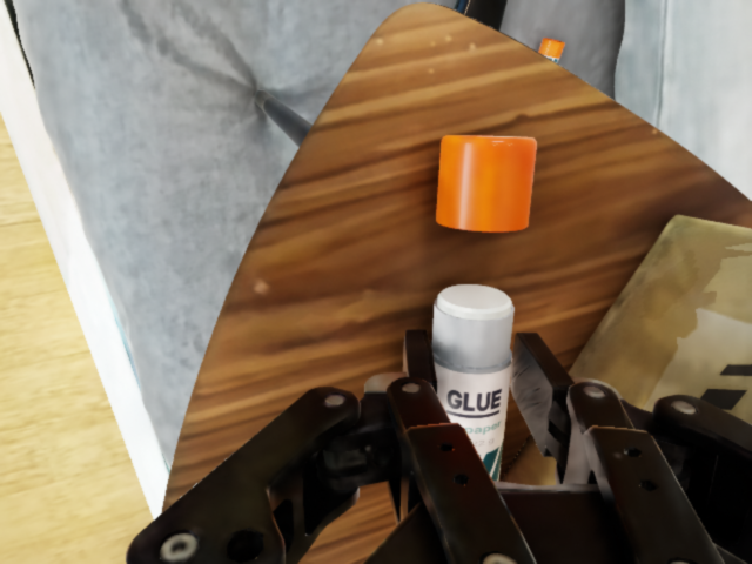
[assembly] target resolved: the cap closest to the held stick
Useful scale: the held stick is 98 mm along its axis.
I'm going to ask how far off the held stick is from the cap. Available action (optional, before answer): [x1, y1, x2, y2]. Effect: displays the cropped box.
[300, 150, 610, 460]
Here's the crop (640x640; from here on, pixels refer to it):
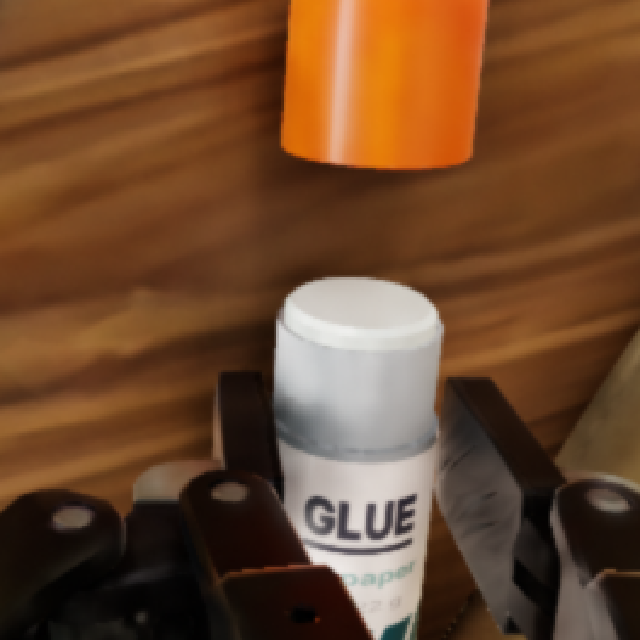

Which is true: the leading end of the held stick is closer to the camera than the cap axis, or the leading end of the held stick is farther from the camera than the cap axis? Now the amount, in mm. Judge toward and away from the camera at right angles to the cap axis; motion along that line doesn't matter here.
closer, 3.4 mm

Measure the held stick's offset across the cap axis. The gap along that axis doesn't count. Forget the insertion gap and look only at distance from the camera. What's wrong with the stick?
Too close to the camera.

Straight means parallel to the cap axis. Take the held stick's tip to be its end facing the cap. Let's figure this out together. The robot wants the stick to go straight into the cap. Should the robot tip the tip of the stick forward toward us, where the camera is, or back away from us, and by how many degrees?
Back away from us, 3 degrees.

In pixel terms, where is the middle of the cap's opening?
(374, 150)

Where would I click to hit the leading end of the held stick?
(360, 300)

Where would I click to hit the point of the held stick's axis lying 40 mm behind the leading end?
(343, 531)

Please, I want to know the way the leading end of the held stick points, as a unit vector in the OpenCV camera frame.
[0.01, -0.94, -0.34]

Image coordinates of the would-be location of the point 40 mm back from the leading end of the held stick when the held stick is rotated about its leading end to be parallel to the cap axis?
(341, 538)

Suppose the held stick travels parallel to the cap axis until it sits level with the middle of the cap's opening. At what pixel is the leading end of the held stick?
(373, 154)

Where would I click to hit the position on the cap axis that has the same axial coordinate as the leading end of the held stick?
(363, 293)
